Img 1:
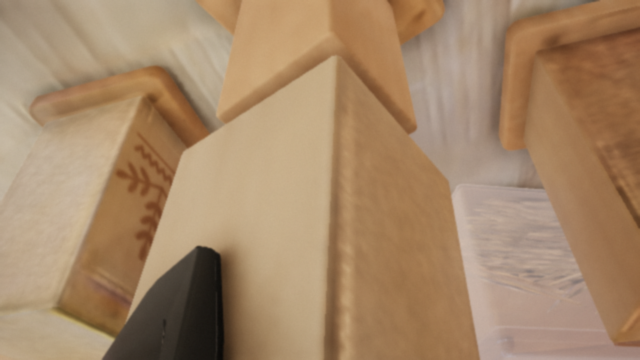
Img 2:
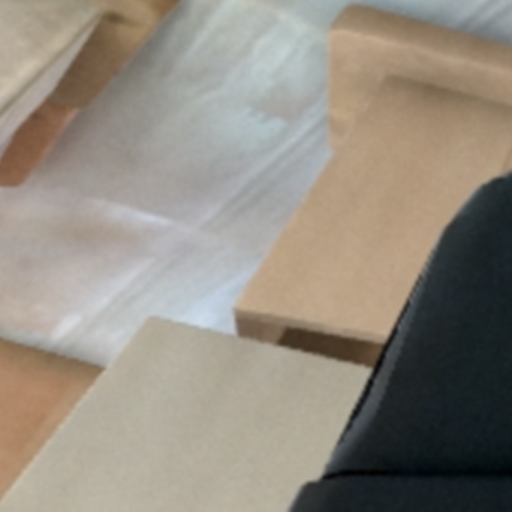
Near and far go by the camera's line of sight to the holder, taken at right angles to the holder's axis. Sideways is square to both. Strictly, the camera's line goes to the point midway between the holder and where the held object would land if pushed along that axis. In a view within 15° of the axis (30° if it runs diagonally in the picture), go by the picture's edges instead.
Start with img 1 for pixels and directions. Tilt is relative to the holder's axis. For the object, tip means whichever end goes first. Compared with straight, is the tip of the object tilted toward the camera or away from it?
The tip is tilted 2° toward the camera.
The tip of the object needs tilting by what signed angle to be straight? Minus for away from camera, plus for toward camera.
-2°
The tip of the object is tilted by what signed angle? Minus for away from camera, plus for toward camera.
+2°
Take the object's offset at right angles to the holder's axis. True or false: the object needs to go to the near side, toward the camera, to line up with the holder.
True
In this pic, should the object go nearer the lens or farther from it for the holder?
Nearer
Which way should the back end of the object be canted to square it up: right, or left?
It should be canted right.
